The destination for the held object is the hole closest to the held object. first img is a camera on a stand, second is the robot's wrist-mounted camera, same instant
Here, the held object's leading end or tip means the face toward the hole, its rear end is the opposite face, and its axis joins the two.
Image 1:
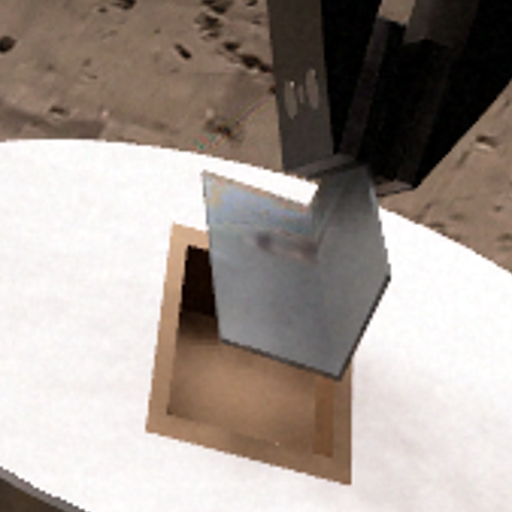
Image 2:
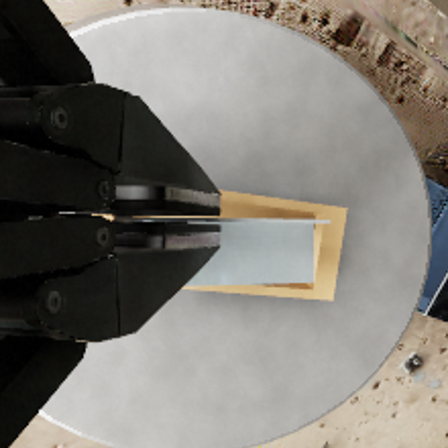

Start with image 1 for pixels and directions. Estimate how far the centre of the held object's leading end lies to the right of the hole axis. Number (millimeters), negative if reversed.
-1.4

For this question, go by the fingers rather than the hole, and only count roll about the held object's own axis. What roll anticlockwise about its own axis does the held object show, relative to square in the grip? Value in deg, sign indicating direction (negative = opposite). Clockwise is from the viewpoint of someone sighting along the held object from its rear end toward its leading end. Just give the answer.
1

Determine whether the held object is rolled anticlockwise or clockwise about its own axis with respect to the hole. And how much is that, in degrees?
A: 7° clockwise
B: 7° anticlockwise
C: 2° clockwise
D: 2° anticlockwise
B

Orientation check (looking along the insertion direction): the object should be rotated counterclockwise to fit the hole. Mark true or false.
False

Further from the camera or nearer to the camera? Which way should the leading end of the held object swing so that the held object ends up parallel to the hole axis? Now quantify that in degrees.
nearer, 1°

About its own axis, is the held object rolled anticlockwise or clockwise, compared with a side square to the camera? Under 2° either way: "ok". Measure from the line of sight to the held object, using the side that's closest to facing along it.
anticlockwise

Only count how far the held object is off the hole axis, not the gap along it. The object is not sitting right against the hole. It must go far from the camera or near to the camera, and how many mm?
Near to the camera, by 0.9 mm.

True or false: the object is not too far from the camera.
False
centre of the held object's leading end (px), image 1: (267, 273)
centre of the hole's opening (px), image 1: (256, 346)
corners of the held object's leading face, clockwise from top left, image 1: (200, 173), (311, 211), (340, 382), (220, 342)
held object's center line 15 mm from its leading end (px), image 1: (311, 182)
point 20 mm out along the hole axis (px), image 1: (296, 219)
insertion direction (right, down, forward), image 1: [-0.26, 0.88, 0.39]
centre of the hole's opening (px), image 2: (222, 241)
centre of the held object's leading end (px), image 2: (220, 251)
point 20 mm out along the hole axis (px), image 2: (229, 252)
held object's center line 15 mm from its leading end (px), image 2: (229, 254)
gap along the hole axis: 10.6 mm
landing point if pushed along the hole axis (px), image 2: (217, 246)
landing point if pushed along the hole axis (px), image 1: (247, 340)

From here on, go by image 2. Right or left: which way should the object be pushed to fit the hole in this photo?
It should be pushed to the right.
